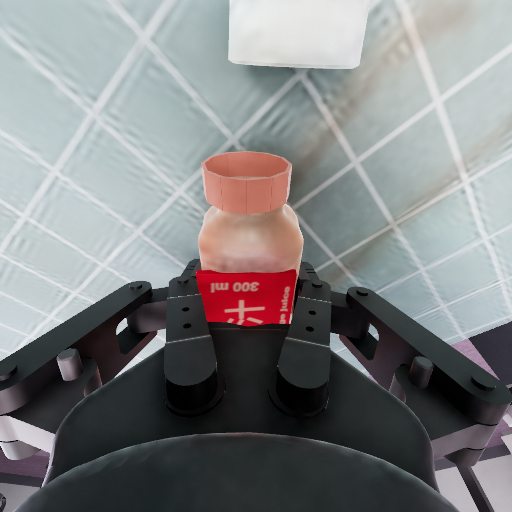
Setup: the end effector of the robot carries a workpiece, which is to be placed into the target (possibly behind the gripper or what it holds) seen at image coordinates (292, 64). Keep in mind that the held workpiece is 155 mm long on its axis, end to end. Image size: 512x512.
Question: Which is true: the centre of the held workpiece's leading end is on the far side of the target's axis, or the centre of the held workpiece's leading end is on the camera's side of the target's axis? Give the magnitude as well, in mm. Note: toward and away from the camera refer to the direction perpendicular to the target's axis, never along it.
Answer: Unclear from this view: probably between 7.0 mm to the camera's side and 12.0 mm to the far side. A closer look or another angle would help.
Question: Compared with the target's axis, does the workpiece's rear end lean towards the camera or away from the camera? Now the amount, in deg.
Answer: towards, 1°
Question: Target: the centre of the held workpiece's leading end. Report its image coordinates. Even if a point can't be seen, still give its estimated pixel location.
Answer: (246, 163)
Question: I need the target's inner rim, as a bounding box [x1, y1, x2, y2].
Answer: [236, 62, 351, 67]
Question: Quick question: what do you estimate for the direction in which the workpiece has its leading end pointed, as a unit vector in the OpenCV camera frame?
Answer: [0.02, -0.79, -0.61]
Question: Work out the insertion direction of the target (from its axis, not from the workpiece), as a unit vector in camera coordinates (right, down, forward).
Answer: [0.03, -0.79, -0.62]
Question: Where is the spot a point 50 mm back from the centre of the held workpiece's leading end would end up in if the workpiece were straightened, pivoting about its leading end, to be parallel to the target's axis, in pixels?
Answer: (246, 260)
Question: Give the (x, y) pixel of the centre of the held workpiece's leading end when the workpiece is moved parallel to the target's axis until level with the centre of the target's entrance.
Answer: (247, 63)
